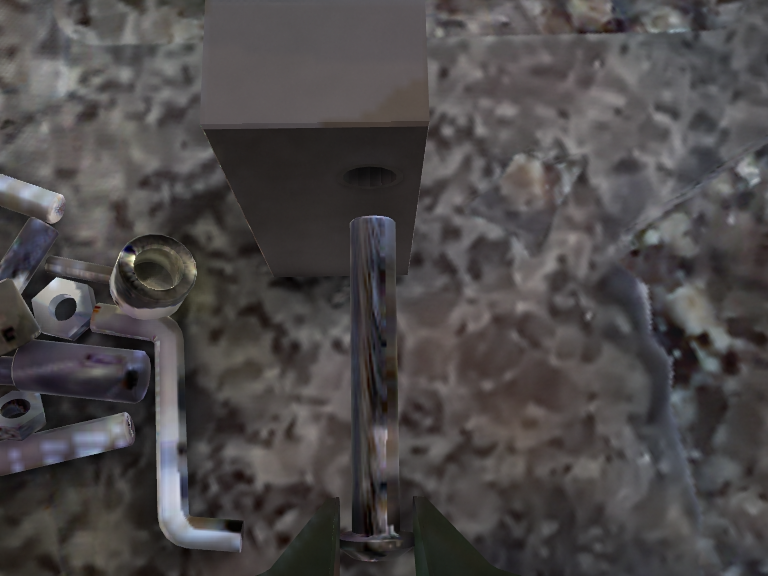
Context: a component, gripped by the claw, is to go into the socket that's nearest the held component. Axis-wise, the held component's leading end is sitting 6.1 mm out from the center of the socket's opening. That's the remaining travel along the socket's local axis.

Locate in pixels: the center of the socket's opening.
(369, 177)

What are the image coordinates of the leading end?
(372, 220)

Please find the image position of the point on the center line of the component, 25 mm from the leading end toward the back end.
(374, 382)

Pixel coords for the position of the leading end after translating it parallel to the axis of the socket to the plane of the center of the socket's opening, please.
(372, 183)

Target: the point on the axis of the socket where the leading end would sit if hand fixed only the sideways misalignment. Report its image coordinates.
(370, 215)

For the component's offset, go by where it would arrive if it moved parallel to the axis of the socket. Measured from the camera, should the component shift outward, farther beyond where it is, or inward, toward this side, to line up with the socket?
Inward

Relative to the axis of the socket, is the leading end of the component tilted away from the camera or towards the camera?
Towards

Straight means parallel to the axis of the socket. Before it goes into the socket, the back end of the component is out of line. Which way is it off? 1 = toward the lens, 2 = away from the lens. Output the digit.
2

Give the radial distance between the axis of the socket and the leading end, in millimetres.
2
